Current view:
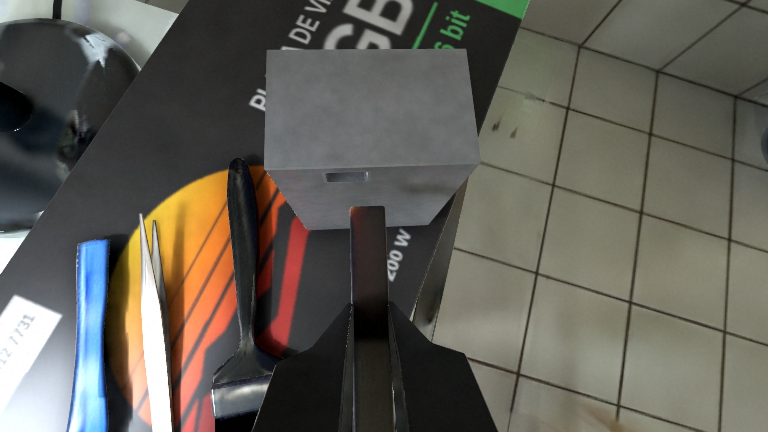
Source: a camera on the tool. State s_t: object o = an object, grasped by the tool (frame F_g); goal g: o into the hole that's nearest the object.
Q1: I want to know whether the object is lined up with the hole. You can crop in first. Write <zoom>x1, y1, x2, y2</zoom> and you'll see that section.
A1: <zoom>230, 110, 480, 360</zoom>
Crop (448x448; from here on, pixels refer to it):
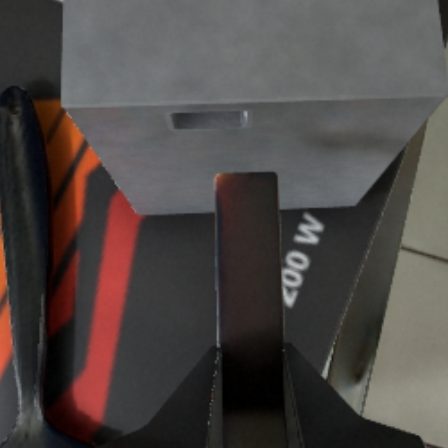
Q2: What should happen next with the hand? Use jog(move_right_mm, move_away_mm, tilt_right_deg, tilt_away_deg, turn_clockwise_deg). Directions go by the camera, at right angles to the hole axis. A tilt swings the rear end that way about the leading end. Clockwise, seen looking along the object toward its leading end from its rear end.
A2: jog(-5.5, -4.5, 1, 0, 2)
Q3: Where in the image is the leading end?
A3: (246,175)
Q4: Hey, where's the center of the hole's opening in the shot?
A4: (209,120)
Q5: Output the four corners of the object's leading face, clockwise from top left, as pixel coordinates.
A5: (214,171), (278,169), (276,179), (216,181)
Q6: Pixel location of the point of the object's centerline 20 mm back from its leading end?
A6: (250,299)
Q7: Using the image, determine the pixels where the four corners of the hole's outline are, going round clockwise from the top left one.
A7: (169,112), (247,110), (246,127), (174,129)
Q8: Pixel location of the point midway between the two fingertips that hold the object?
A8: (251,351)
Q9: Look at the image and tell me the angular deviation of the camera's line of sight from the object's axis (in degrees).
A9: 75 degrees
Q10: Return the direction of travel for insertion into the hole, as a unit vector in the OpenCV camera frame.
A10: [-0.06, -0.97, 0.24]
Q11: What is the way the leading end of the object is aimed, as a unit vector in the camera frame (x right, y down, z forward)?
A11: [-0.04, -0.97, 0.24]
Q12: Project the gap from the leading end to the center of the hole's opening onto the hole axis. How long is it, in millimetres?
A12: 8 mm
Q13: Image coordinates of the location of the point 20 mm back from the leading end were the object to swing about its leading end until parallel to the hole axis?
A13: (252,299)
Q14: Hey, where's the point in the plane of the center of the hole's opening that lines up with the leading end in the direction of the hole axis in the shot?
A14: (244,128)
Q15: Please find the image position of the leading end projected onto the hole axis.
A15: (211,169)
